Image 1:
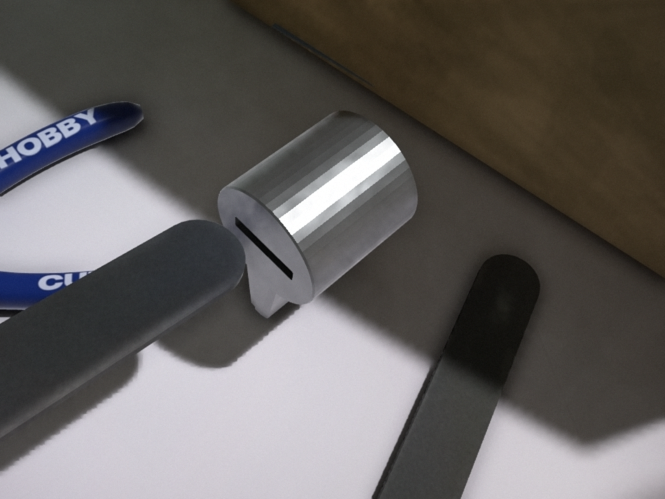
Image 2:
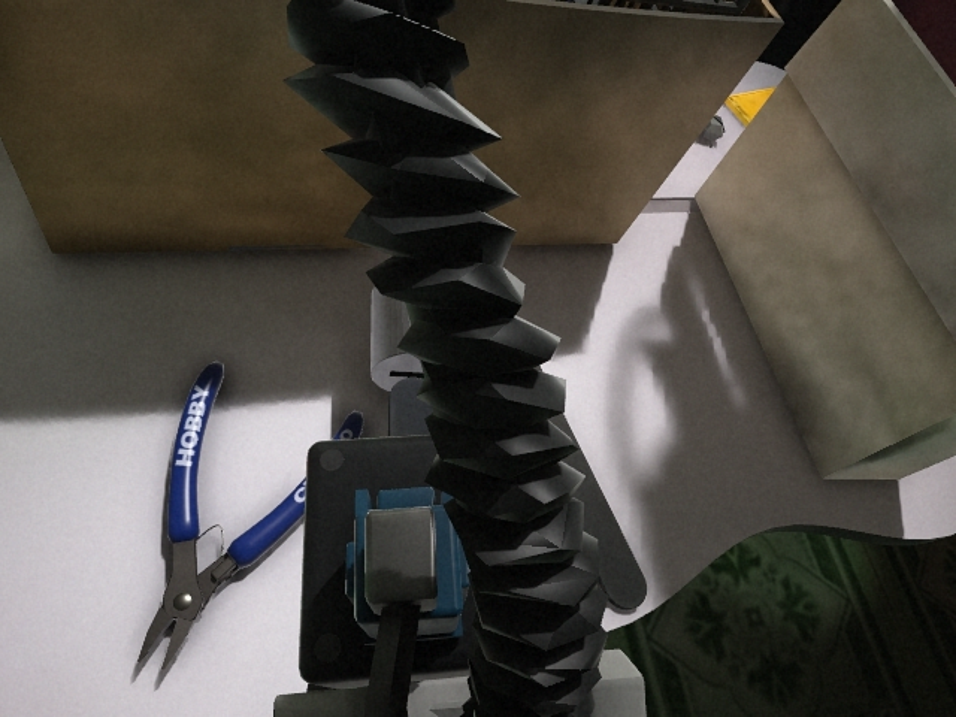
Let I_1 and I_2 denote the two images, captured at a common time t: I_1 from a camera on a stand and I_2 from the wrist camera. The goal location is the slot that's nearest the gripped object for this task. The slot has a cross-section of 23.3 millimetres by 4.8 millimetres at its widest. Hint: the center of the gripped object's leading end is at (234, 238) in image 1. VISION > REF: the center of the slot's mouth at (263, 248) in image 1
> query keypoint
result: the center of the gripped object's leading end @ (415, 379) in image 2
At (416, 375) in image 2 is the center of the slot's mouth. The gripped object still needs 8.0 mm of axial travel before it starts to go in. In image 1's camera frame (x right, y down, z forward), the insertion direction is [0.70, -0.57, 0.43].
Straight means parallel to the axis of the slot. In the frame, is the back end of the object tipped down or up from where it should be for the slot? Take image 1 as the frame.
up
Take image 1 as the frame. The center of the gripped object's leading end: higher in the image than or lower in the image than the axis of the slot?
higher
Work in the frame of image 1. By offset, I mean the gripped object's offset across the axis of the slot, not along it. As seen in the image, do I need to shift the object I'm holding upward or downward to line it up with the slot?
downward
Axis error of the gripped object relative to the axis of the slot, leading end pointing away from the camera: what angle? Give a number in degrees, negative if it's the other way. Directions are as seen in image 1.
+7
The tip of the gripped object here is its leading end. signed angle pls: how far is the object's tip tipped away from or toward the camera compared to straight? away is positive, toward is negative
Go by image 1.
+7°
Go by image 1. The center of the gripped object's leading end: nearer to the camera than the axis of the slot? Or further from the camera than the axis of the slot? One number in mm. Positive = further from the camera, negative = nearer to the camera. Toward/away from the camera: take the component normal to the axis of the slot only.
-9.0
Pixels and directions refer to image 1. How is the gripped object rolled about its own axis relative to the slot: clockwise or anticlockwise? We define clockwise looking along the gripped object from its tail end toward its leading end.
clockwise
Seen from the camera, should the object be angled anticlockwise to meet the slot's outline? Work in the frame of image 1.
Yes
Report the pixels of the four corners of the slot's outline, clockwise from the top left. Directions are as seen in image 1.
(235, 215), (293, 272), (292, 281), (235, 225)
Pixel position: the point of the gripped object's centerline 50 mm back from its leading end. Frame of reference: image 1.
(57, 345)
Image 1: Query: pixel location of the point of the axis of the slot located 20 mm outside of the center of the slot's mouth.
(206, 291)
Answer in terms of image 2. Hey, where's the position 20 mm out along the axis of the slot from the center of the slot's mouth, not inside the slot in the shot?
(418, 417)
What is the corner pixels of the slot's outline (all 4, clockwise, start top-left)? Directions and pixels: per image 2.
(390, 370), (444, 373), (441, 379), (388, 376)
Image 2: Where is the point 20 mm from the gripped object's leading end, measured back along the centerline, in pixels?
(416, 421)
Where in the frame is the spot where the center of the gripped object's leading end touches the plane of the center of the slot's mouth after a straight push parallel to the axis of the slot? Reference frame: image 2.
(414, 362)
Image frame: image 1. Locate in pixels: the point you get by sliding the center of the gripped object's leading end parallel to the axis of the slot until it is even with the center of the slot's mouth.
(258, 221)
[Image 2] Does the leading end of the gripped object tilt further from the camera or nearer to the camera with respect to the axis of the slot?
further
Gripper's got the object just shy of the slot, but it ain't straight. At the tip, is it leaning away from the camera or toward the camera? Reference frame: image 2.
Away
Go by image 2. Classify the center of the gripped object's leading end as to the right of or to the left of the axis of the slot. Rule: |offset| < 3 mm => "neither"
neither
